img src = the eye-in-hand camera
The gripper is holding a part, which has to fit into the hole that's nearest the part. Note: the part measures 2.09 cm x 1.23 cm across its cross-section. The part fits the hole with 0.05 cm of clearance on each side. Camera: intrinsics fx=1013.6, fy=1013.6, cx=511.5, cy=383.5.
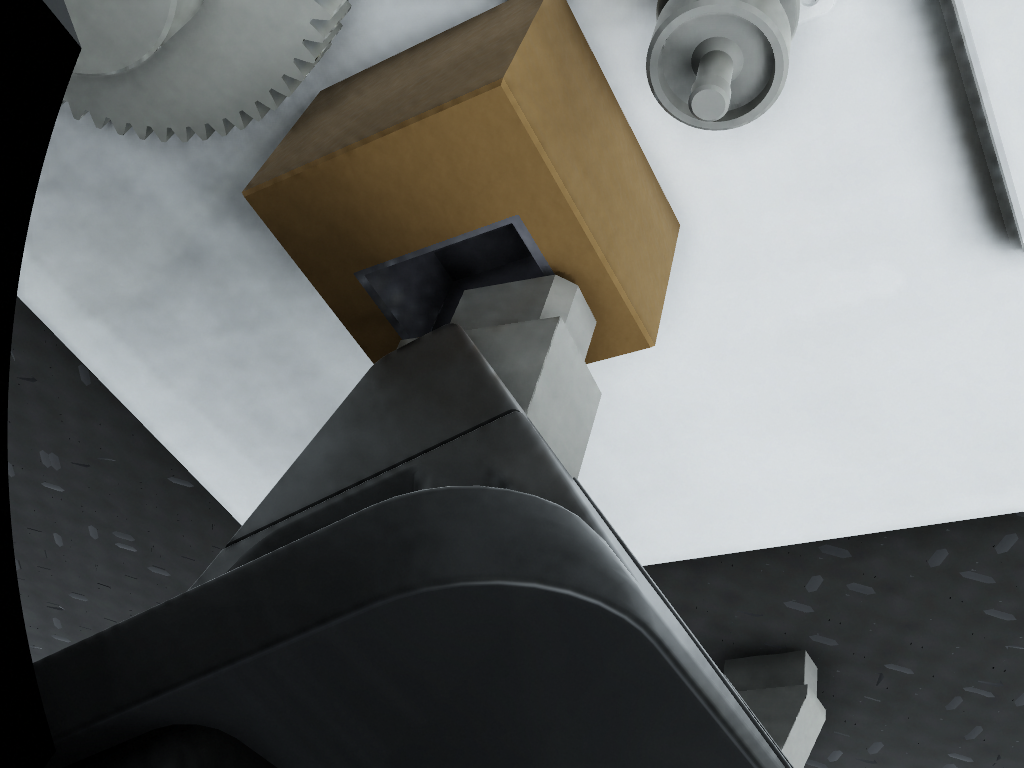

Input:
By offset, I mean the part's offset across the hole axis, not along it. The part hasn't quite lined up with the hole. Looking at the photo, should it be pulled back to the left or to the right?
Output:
It should be pulled back to the left.
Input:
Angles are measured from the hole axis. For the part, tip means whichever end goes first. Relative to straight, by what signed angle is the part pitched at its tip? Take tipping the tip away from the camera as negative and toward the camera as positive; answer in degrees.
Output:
+5°
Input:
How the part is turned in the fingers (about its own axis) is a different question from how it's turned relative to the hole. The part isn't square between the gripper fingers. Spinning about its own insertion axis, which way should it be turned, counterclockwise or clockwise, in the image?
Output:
counterclockwise
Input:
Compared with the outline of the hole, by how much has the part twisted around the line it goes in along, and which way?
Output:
Clockwise, 6°.
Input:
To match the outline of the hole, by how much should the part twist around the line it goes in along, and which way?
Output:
Anticlockwise, 6°.
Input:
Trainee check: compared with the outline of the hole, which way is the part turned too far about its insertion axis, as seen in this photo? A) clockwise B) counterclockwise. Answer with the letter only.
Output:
A
